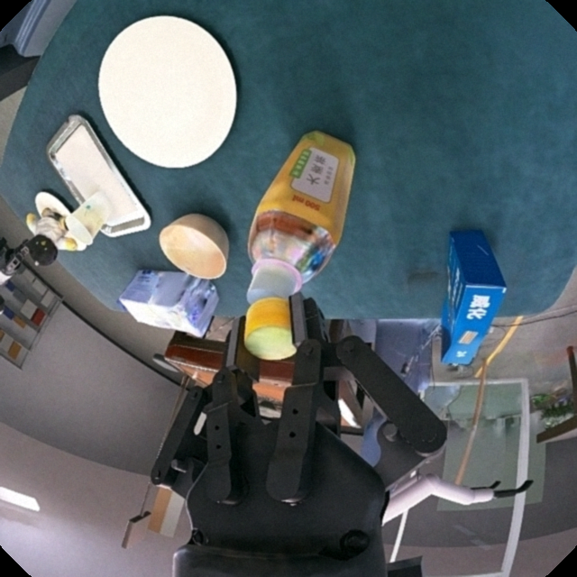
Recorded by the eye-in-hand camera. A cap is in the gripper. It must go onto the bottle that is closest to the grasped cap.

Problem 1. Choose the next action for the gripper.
Swing the cap's back end 13° left and 18° farther from the camera, pivoting on its leading end. Shift the cap 6.4 mm left and 1.3 mm closer to the camera. Then push it straight on.
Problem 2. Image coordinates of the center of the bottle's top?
(267, 302)
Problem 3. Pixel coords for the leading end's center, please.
(273, 317)
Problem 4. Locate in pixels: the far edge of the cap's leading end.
(269, 334)
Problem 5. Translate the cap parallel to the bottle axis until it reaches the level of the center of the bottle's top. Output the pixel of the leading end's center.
(276, 307)
